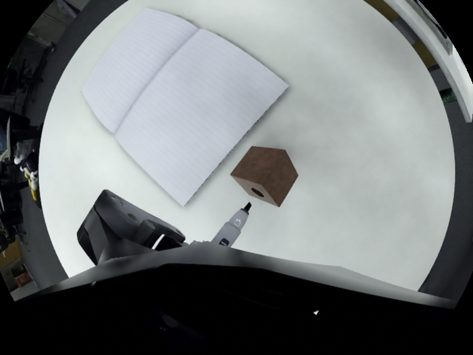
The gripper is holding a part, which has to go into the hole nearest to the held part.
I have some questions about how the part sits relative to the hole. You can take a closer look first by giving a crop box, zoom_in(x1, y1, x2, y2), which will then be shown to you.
zoom_in(210, 170, 310, 270)
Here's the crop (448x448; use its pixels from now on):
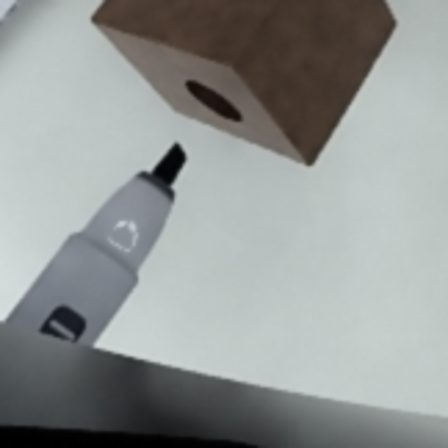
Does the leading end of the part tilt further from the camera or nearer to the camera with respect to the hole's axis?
Further
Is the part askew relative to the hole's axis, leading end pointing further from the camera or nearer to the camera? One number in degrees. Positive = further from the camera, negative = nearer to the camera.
5
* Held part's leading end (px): [182, 148]
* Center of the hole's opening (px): [213, 101]
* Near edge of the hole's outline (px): [218, 93]
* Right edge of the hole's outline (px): [241, 120]
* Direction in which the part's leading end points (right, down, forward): [0.58, -0.74, 0.34]
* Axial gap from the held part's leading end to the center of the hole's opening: 11.1 mm
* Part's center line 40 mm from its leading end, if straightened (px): [66, 311]
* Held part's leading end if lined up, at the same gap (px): [183, 145]
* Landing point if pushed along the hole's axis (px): [212, 105]
